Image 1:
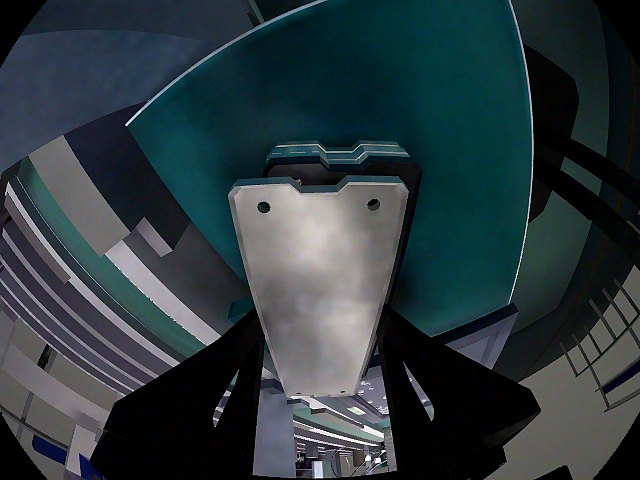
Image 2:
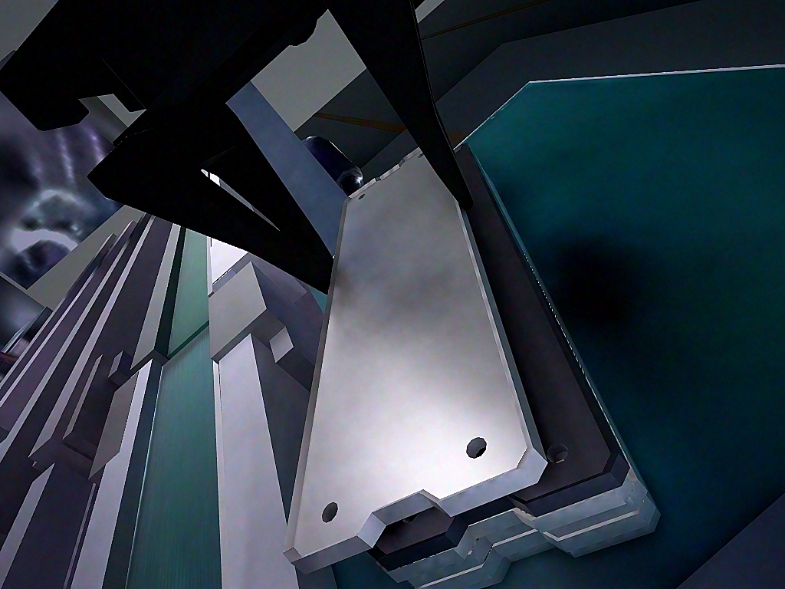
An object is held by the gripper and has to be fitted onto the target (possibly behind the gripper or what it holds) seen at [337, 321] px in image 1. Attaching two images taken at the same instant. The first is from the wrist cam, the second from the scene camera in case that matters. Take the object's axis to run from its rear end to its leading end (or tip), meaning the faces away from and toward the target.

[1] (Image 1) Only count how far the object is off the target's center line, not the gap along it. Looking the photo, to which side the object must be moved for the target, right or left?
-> Right
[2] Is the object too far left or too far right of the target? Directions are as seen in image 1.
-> left
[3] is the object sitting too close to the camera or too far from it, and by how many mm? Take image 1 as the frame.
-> too far from the camera, 2 mm
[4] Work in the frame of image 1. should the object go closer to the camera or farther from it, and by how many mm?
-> closer to the camera, 2 mm
